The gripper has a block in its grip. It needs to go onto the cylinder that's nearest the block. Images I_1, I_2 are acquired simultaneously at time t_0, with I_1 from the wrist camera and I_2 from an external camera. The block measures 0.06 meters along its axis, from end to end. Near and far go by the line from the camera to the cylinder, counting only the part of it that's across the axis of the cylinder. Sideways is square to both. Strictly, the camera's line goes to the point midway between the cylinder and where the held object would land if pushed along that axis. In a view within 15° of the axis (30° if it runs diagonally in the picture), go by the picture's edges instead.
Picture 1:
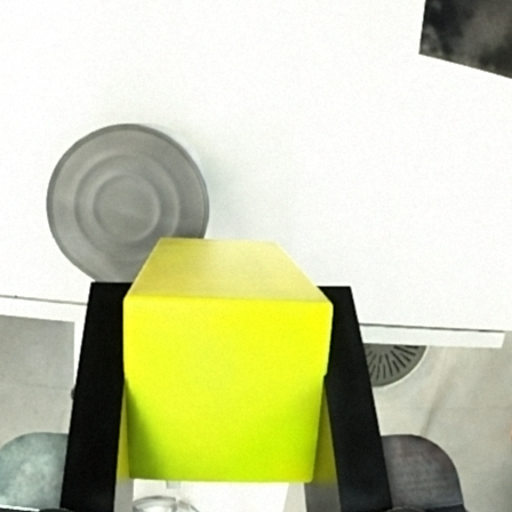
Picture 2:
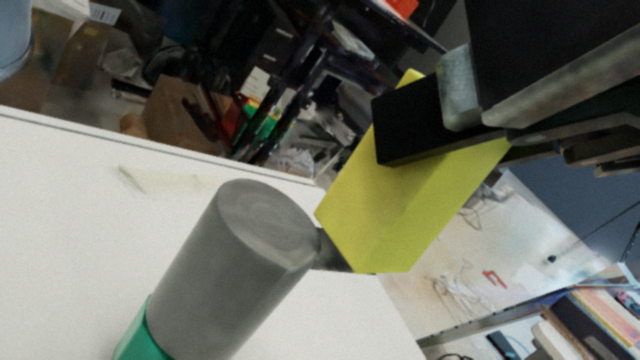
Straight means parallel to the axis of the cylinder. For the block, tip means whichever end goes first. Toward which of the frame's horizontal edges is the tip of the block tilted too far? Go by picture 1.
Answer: Toward the bottom edge
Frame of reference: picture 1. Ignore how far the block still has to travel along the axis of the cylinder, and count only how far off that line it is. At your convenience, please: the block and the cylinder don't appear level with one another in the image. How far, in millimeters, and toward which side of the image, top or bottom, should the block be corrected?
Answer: Toward the top, 20 mm
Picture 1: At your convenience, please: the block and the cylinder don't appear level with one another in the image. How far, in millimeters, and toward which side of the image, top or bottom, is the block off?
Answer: Toward the bottom, 20 mm
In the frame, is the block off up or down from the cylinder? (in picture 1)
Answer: down
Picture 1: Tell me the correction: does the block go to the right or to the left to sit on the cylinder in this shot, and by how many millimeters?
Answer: To the left, 24 millimeters
